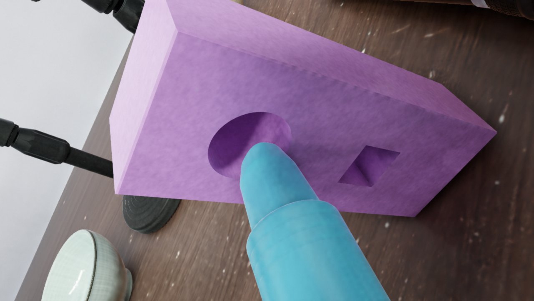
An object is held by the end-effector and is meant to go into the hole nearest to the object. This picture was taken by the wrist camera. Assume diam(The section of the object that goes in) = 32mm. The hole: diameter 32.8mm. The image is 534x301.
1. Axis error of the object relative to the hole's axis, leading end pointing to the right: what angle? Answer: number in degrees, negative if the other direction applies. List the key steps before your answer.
Leading end at (259, 157)
50 mm back along its center line: (309, 271)
If it were straight, that would be at (312, 271)
The difference has a component of 2.4 px to the left
At about 3.38 px/mm, that's 2.4 / 3.38 = 0.7 mm
Its rear end leans asin(0.7 / 50) = 1° that way, so its leading end points to the right
Answer: 1
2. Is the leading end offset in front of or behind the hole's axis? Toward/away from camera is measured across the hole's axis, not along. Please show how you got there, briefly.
Leading end at (259, 157), hole at (250, 147)
Gap along the axis ≈ 1.0 mm
Pushed straight in, it lands at (259, 155)
Its miss has a component of 11.2 px away from the viewer
Scale that way ≈ 1.8 px/mm
Offset = 11.2 / 1.8 = 6.2 mm
Answer: behind
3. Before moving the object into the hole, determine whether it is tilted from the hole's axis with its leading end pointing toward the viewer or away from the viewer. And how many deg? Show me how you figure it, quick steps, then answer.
If it were straight, the object would be seen about 48° from end-on
It's seen about 47° from end-on
Its rear end leans 48 - 47 = 1° toward the viewer, so its leading end points away from the viewer
Answer: away, 1°
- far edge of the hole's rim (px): (262, 173)
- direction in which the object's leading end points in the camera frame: [-0.31, -0.66, 0.69]
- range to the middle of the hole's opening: 14.4 cm
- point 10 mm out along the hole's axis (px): (259, 165)
